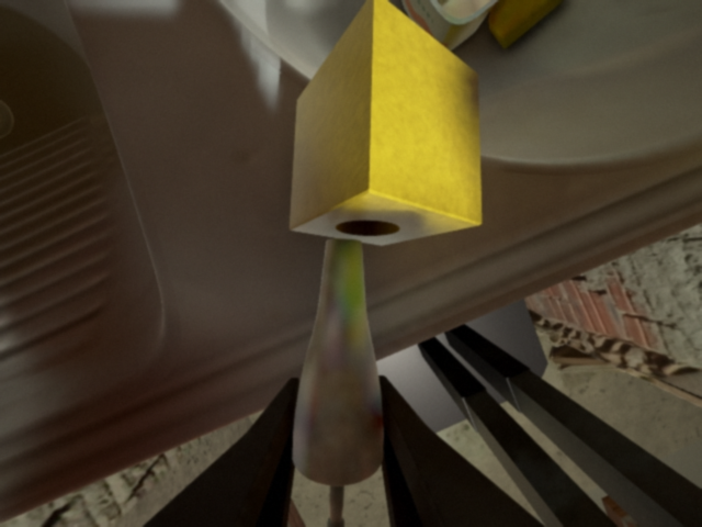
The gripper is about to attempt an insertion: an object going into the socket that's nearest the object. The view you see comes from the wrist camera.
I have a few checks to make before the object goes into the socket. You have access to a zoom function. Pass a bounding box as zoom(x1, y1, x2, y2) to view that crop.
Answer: zoom(140, 147, 520, 527)
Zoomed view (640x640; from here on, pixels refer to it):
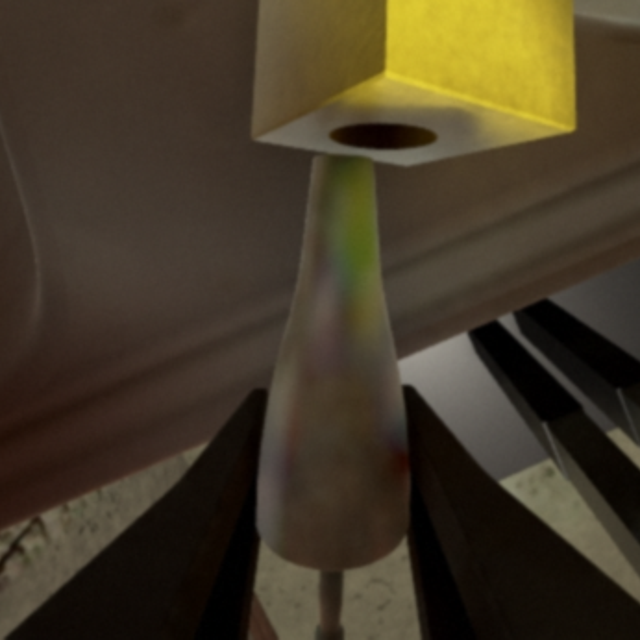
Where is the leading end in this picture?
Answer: (343, 157)
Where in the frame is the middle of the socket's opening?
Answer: (382, 137)
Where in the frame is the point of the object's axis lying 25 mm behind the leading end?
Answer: (339, 284)
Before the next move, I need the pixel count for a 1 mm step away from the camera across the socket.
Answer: 1.3
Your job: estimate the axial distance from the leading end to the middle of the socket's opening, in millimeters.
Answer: 3
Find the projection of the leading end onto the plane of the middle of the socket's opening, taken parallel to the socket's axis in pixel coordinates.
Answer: (344, 141)
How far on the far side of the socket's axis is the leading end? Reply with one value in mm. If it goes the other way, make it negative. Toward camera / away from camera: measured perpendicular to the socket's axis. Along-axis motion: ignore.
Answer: +4
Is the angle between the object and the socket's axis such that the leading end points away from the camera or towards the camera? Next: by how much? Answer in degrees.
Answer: 5° towards
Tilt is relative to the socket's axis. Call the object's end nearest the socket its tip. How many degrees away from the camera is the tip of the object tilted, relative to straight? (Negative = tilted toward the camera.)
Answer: -5°
